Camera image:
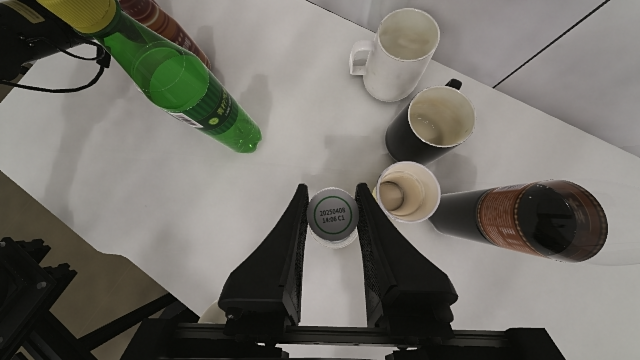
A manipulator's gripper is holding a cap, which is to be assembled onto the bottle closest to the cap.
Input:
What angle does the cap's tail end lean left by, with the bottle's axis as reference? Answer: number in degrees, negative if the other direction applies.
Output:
-2

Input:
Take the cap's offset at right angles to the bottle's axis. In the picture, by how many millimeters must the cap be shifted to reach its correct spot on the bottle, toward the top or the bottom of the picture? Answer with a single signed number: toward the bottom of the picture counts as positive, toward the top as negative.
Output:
+10 mm

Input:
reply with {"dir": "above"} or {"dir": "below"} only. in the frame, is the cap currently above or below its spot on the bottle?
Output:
{"dir": "above"}

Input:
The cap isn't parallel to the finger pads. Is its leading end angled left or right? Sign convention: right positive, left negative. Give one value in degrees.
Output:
0

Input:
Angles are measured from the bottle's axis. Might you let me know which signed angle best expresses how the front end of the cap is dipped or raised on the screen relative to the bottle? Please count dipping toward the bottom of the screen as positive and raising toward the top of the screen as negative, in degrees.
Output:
-9°

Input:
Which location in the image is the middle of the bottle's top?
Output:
[334, 224]

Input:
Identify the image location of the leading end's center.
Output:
[332, 211]

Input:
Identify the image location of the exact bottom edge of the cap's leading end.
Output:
[332, 235]

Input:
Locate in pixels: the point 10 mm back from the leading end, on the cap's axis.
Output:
[332, 213]

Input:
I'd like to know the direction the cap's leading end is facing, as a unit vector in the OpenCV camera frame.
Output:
[0.03, 0.00, 1.00]

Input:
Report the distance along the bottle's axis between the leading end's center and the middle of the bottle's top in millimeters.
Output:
Hard to tell from nearly end-on: probably 10 to 26 mm. A look from the side would help.

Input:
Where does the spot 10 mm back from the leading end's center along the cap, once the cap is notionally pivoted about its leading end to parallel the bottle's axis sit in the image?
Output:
[332, 211]
